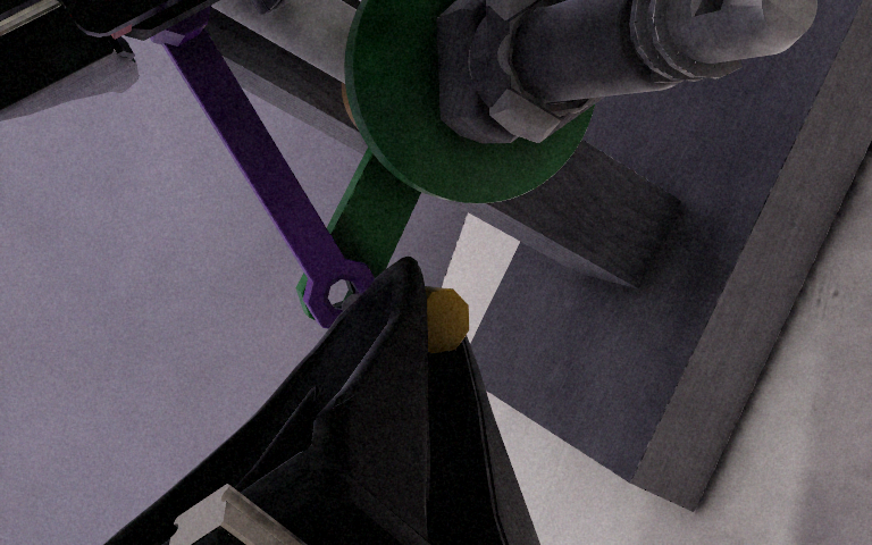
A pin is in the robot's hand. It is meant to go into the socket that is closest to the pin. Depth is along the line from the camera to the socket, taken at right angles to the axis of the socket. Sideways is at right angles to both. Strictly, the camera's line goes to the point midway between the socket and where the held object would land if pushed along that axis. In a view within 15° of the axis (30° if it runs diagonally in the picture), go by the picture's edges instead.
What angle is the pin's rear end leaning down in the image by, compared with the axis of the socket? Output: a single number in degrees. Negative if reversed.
-10
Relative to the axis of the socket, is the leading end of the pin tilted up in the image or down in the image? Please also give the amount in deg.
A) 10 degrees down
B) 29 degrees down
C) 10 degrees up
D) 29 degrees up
A
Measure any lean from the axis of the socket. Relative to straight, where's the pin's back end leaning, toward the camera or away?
It's leaning away from the camera.
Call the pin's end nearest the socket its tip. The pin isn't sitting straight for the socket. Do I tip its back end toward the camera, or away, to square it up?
Toward
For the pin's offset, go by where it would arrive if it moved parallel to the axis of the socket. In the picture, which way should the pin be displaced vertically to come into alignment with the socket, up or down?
Up
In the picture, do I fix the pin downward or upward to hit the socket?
Fix it upward in the picture.
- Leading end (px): [345, 306]
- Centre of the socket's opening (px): [344, 296]
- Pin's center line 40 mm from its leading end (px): [436, 319]
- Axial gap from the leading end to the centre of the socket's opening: 4.0 mm
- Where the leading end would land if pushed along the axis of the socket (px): [341, 303]
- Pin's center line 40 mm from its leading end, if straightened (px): [395, 335]
